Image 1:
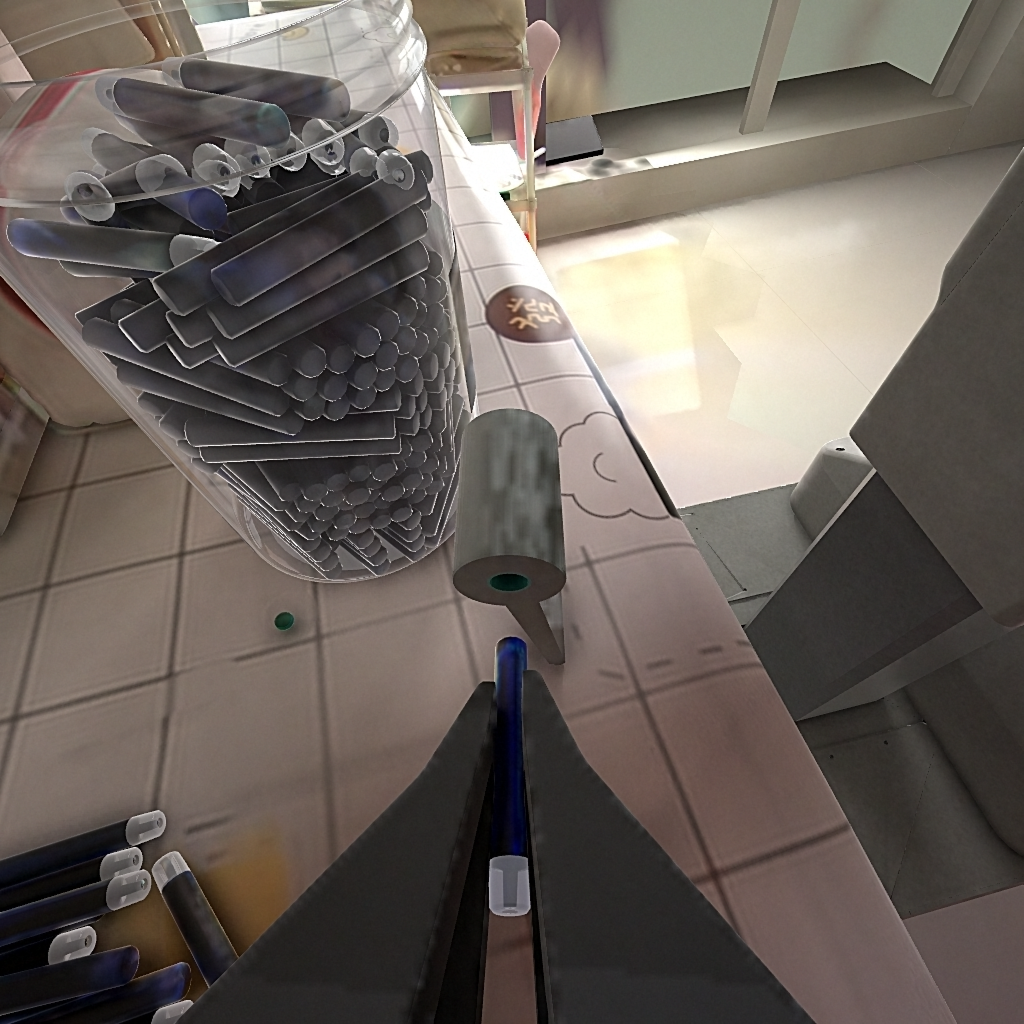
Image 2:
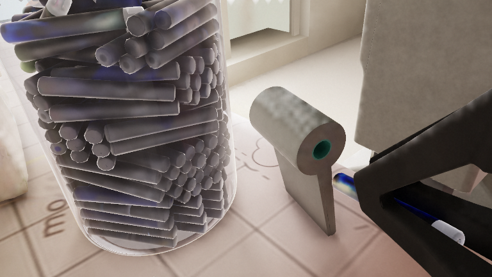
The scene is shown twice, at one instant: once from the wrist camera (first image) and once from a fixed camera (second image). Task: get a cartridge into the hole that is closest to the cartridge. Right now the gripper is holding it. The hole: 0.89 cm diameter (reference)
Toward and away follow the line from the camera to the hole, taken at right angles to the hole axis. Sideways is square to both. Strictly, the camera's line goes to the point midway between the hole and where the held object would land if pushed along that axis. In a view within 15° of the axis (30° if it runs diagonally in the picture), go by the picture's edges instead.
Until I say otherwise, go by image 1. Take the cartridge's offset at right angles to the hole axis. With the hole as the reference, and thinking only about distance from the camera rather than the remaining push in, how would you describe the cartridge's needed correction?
Closer to the camera
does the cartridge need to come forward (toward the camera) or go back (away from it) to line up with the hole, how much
forward, 8.6 mm
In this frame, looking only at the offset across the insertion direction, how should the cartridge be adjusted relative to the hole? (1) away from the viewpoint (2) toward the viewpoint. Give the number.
2
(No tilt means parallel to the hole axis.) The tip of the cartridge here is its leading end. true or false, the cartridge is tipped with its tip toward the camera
false
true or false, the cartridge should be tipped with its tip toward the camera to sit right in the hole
true
